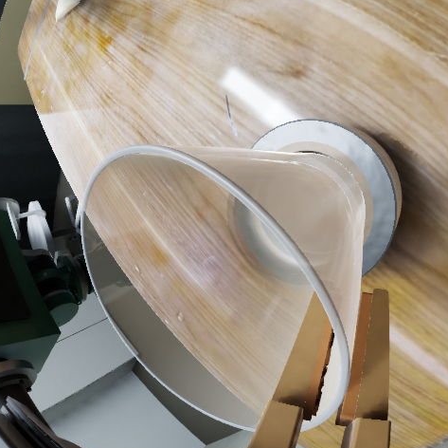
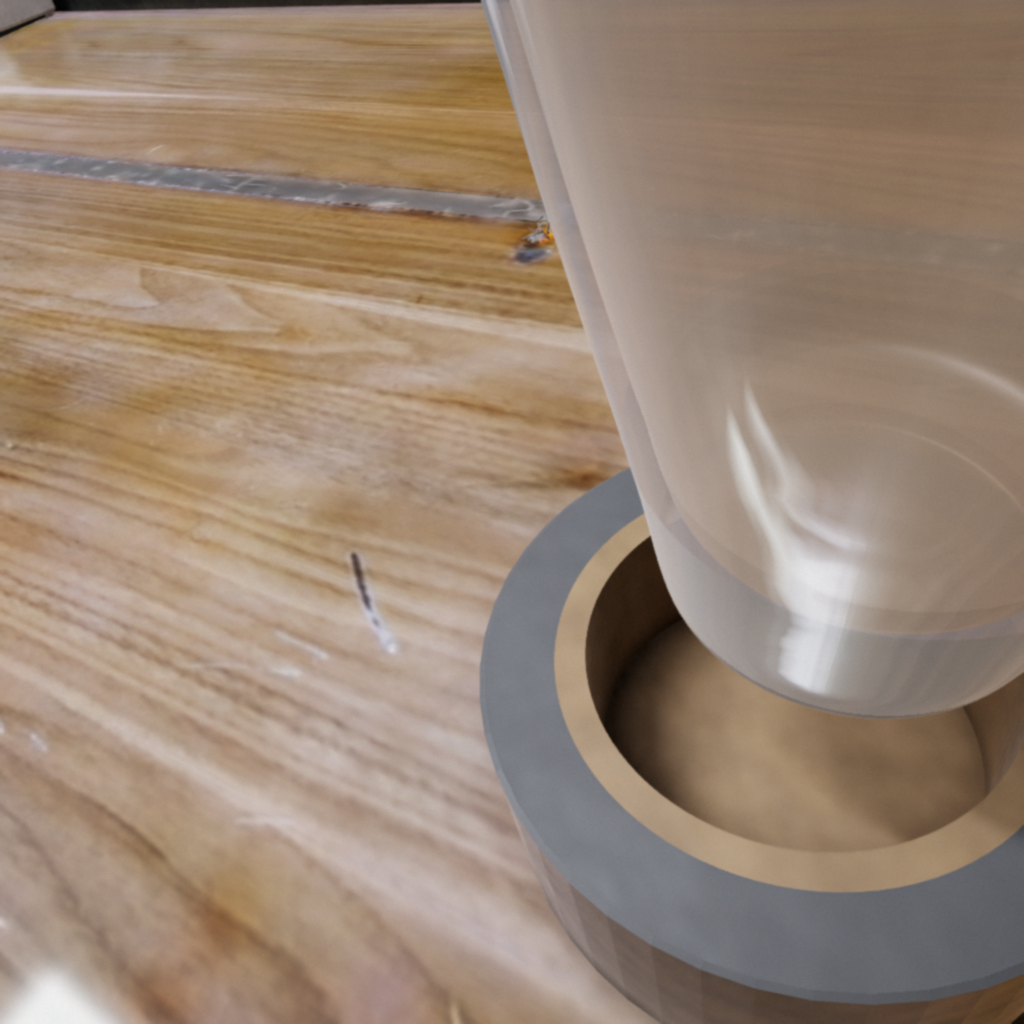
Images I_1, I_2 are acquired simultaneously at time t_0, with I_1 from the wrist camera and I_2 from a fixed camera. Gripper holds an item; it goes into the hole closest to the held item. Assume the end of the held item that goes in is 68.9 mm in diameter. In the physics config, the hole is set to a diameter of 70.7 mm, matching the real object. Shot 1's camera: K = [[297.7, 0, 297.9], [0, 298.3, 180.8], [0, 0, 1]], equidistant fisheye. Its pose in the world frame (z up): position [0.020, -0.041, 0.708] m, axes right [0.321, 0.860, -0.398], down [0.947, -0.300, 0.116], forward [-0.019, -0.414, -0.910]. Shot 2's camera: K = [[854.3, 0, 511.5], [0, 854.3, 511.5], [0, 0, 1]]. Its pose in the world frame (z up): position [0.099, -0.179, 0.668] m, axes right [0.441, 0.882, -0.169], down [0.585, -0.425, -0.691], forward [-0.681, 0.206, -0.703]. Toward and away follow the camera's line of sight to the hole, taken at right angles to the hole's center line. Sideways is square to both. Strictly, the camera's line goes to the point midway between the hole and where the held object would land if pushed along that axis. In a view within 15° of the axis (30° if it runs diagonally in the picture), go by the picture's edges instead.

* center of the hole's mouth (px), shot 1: [307, 208]
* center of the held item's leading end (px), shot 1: [312, 206]
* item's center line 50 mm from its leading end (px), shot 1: [270, 243]
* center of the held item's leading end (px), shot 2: [846, 551]
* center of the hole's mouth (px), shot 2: [793, 644]
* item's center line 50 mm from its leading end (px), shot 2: [916, 299]
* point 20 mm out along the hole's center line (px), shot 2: [801, 568]
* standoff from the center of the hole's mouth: 15.6 mm
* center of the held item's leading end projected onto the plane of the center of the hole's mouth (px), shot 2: [837, 610]
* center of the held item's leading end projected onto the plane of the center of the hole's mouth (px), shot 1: [321, 201]
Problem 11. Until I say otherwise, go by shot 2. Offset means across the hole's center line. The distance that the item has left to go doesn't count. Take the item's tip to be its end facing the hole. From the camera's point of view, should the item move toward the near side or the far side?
Toward the near side.
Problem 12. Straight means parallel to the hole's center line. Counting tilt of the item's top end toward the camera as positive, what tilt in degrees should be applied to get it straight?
-5.2°
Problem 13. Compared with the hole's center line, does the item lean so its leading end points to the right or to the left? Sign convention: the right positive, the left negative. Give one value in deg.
-3.3
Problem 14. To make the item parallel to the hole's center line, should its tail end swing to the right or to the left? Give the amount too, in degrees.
left, 3.3°
